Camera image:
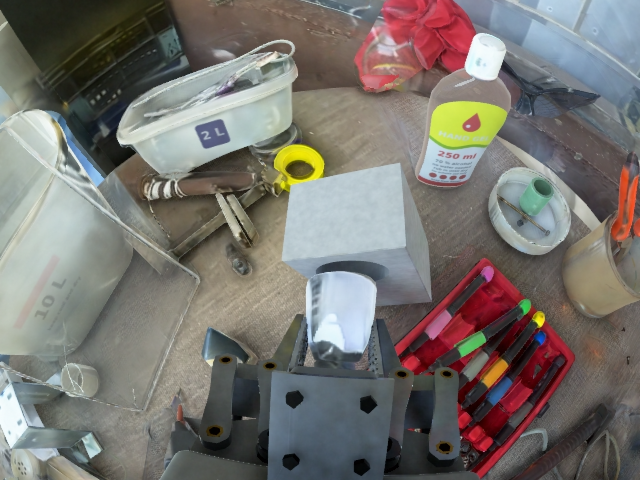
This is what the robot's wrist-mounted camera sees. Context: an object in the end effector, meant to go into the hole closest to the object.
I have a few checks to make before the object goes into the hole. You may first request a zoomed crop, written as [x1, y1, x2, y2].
[230, 220, 420, 410]
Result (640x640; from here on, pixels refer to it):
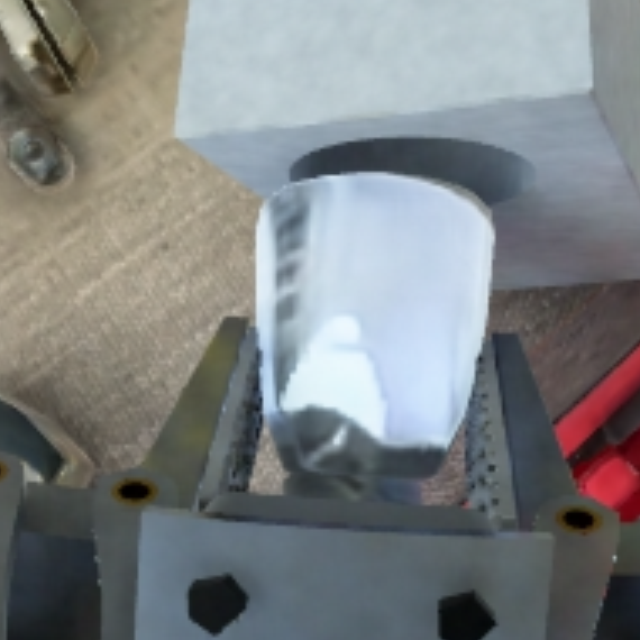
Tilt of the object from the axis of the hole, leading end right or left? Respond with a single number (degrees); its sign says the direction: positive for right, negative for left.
-0.2
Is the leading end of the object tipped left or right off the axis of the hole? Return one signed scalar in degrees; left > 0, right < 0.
0.2
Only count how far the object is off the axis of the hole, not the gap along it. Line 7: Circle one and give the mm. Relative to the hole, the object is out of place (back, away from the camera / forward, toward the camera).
Back, away from the camera, 8 mm
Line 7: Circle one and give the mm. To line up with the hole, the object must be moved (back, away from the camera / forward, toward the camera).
Forward, toward the camera, 8 mm
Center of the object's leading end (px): [375, 206]
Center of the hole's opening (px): [412, 178]
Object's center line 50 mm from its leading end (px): [363, 478]
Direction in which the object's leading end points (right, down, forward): [0.06, -0.90, 0.43]
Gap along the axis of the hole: 3 mm
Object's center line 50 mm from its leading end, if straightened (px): [362, 479]
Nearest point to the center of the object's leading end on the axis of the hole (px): [411, 194]
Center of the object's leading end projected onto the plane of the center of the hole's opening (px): [376, 191]
